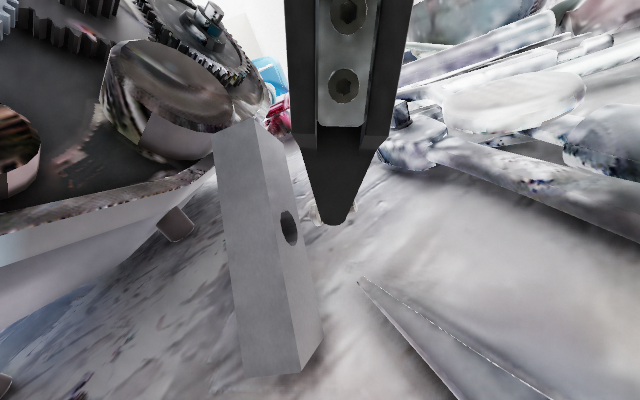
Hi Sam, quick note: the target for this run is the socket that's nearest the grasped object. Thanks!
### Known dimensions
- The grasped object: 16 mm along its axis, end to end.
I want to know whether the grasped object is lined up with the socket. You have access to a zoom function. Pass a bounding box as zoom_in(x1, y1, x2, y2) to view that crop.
zoom_in(250, 140, 390, 280)
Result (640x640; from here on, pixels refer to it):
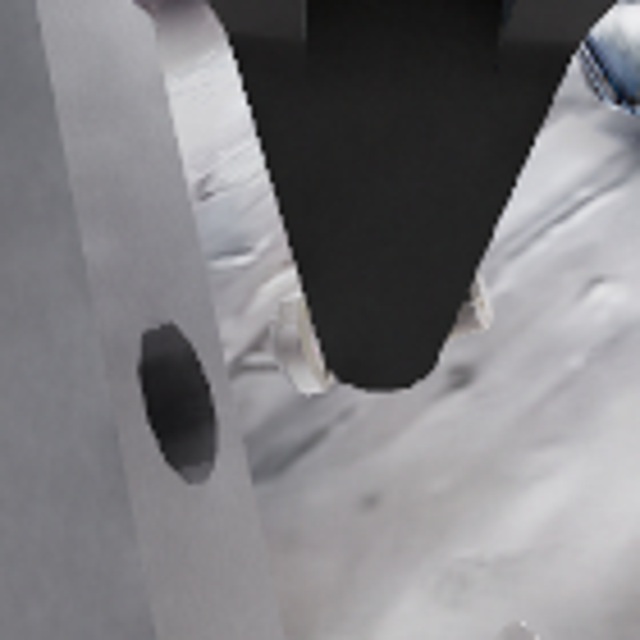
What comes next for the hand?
It's lined up and straight, so push it straight in.
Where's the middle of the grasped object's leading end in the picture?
[280, 350]
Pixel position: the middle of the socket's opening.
[180, 400]
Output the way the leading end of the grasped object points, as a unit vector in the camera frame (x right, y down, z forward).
[-0.93, 0.27, 0.26]
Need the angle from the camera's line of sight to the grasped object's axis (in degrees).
72 deg
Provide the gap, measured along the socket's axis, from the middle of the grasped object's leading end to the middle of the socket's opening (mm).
8.5 mm
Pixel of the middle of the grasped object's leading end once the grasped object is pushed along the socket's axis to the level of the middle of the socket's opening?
[179, 379]
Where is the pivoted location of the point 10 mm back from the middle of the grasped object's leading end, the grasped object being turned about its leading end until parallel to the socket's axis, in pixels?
[406, 314]
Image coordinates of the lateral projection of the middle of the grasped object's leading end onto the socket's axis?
[283, 372]
